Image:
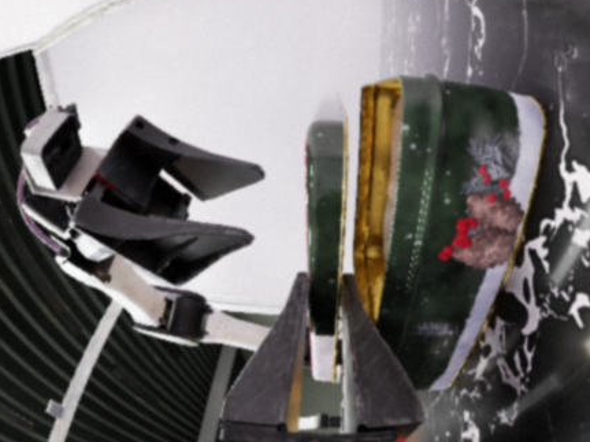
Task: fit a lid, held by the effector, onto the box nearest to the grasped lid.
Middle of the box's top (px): (365,213)
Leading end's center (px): (340,221)
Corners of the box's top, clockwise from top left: (361,84), (406,67), (360,400), (352,254)
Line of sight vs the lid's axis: 88 degrees
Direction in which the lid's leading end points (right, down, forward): [1.00, 0.02, -0.04]
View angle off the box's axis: 84 degrees
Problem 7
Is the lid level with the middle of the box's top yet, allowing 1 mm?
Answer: No
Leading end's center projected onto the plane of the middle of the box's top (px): (362,222)
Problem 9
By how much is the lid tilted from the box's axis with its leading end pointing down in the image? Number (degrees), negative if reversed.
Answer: -1
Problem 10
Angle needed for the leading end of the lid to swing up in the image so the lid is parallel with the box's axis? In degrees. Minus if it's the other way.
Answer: -1
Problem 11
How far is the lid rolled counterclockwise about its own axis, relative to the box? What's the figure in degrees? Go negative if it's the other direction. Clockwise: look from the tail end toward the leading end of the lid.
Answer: -4
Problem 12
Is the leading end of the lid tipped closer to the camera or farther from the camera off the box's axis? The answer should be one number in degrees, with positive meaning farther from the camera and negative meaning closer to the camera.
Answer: 0
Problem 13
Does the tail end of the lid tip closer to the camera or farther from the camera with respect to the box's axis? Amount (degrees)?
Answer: 0 degrees
